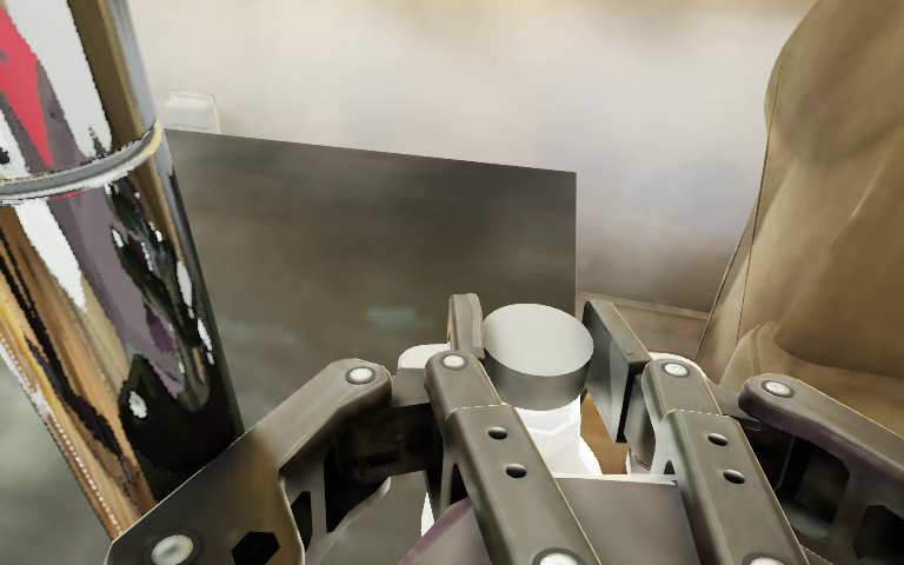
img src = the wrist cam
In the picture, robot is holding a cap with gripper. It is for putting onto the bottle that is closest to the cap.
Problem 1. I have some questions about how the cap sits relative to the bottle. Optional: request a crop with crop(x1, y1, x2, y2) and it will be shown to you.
crop(430, 280, 640, 490)
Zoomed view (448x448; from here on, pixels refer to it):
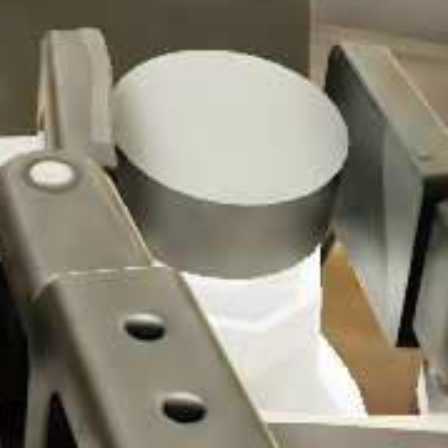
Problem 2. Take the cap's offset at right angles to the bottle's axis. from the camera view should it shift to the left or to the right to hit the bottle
to the right
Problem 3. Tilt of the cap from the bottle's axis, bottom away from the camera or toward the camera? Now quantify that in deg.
4 deg toward
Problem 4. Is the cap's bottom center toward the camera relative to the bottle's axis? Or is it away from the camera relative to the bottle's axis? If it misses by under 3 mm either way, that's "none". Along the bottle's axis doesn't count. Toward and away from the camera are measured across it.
away
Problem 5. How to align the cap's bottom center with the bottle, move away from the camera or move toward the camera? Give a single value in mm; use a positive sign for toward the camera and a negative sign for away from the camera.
7
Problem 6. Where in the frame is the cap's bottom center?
(214, 194)
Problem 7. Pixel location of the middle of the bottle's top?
(227, 252)
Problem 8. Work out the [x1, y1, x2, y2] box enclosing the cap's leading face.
[99, 121, 329, 279]
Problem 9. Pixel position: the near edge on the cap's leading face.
(199, 276)
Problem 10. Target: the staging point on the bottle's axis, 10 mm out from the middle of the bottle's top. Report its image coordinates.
(237, 196)
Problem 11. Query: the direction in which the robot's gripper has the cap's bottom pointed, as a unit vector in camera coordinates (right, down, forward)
[-0.06, 0.83, 0.56]
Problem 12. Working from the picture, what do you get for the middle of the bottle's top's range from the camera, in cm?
16.5 cm
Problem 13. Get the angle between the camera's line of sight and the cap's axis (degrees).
49
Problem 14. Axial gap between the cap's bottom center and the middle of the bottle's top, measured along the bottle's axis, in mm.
2 mm
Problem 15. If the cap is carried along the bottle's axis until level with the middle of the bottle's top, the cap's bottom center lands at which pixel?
(212, 207)
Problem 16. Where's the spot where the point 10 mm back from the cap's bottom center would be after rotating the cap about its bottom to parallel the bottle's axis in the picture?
(223, 137)
